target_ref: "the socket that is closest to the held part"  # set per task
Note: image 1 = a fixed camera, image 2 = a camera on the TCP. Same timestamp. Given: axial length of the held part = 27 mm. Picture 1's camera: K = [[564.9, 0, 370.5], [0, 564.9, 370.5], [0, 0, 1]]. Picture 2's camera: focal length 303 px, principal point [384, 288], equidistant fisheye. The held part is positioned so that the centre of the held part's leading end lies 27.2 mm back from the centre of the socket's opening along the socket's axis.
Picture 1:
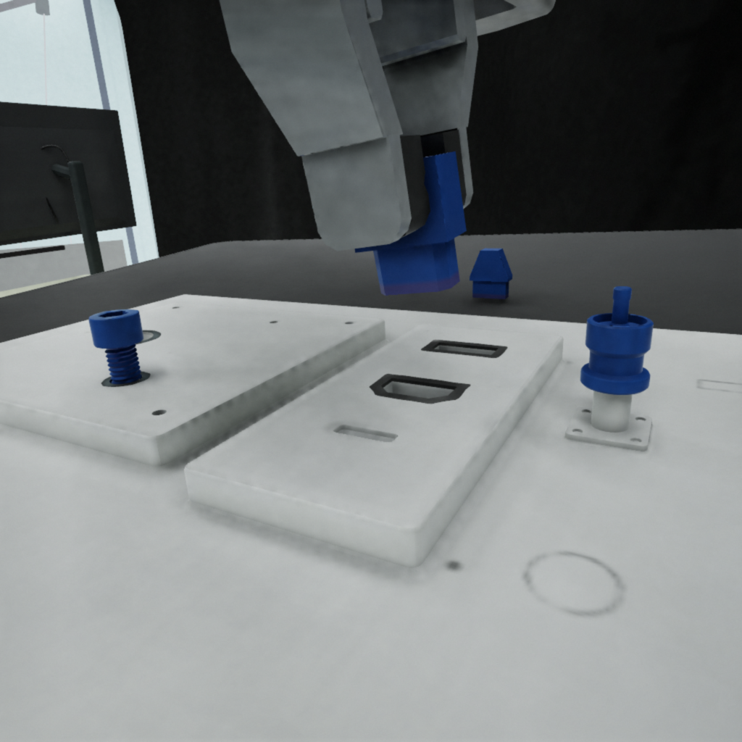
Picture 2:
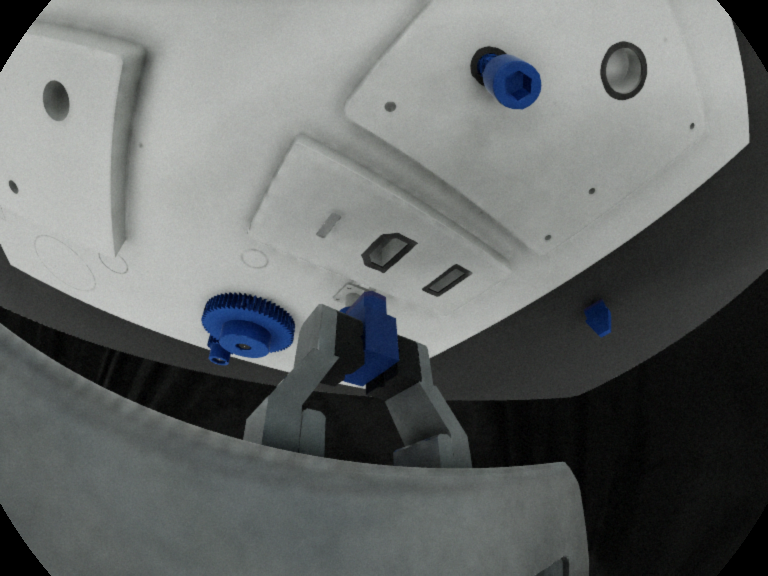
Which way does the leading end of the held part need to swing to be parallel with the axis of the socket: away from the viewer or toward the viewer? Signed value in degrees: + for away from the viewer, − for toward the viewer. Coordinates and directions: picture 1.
-2
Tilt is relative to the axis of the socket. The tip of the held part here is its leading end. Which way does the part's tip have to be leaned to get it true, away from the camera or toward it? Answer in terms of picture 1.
Toward
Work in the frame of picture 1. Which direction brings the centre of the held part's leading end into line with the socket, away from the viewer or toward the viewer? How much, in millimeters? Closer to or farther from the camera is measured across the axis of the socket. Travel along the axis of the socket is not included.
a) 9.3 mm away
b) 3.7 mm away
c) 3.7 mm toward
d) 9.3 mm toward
a
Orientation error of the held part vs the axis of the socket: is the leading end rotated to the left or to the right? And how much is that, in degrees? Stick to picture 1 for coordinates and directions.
Right, 8°
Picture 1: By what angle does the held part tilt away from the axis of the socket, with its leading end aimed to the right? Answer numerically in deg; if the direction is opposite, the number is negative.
+8
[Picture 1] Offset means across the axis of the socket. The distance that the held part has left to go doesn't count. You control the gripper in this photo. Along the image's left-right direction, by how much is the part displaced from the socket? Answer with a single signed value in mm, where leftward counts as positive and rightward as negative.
-1.1 mm
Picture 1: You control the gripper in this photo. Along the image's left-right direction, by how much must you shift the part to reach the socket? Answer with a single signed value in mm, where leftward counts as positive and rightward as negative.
+1.1 mm
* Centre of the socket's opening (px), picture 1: [415, 388]
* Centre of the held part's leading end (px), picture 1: [418, 288]
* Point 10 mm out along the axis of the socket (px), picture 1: [415, 350]
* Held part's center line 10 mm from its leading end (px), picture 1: [410, 243]
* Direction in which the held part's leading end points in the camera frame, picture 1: [0.19, 0.92, 0.34]
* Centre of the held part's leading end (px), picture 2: [364, 305]
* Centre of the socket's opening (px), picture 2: [386, 252]
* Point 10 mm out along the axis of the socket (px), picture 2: [387, 270]
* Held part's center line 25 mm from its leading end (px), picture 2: [363, 365]
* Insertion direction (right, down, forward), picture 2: [-0.04, -0.81, 0.59]
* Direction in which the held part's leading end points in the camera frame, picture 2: [-0.04, -0.71, 0.70]
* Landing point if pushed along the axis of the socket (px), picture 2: [364, 251]
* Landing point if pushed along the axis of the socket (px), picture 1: [420, 402]
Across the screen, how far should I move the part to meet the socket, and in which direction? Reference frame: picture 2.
9.3 mm to the right
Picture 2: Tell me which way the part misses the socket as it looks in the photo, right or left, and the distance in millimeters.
Left, 9.3 millimeters
